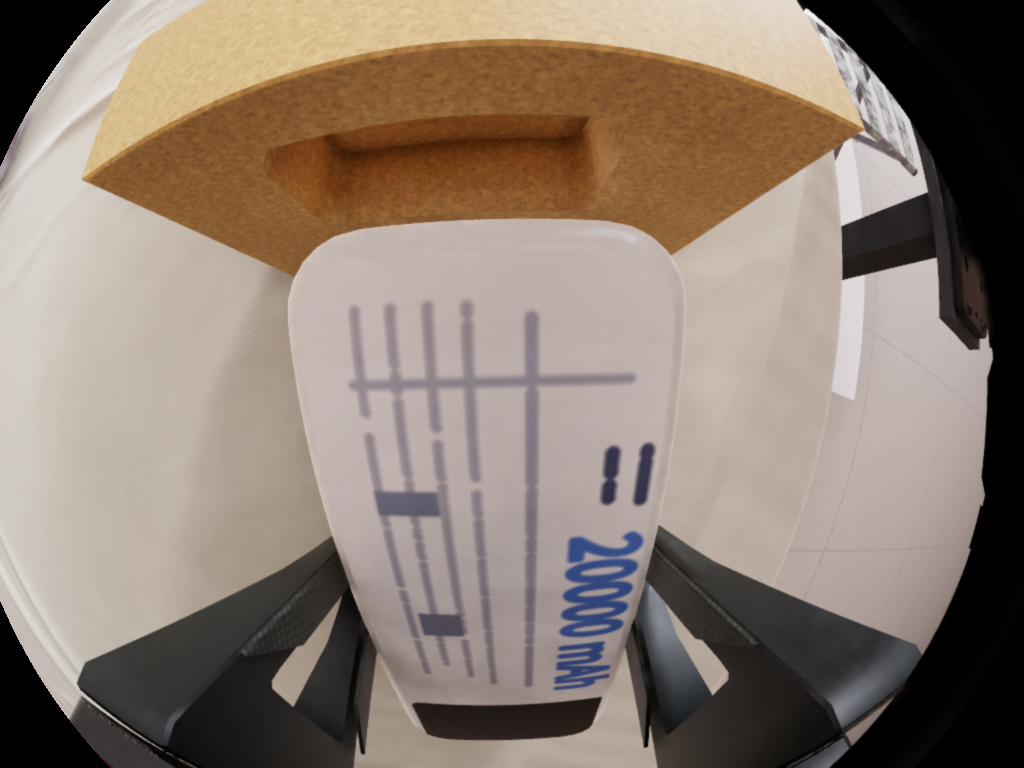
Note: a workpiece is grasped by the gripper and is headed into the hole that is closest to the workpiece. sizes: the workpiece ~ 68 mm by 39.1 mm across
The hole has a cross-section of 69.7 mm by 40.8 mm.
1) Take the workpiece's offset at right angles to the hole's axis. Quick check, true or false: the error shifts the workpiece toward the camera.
True

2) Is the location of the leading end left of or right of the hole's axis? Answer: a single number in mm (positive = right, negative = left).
7.9

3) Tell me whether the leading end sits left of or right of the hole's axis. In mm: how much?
right, 7.9 mm

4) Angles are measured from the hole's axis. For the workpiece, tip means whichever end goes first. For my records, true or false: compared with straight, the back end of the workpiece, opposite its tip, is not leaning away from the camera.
False

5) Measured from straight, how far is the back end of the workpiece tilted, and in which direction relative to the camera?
15°, away from the camera

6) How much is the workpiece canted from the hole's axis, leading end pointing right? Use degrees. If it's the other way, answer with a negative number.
-1

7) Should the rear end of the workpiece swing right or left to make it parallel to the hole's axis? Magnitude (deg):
left, 1°

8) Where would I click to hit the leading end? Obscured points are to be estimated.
(484, 227)

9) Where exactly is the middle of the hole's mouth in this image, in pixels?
(443, 175)

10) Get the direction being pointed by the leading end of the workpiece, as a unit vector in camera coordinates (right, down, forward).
[-0.02, -0.96, -0.28]

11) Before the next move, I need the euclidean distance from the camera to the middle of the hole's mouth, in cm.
8.3 cm

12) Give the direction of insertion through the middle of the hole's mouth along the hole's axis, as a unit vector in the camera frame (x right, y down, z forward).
[-0.04, -1.00, -0.03]

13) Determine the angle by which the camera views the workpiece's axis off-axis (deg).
83°

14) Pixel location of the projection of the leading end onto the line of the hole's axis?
(442, 237)

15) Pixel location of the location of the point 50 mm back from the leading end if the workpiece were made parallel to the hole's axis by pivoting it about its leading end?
(493, 497)

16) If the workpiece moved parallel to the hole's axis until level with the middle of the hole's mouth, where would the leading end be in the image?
(483, 164)

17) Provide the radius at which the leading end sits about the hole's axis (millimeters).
9.1 mm
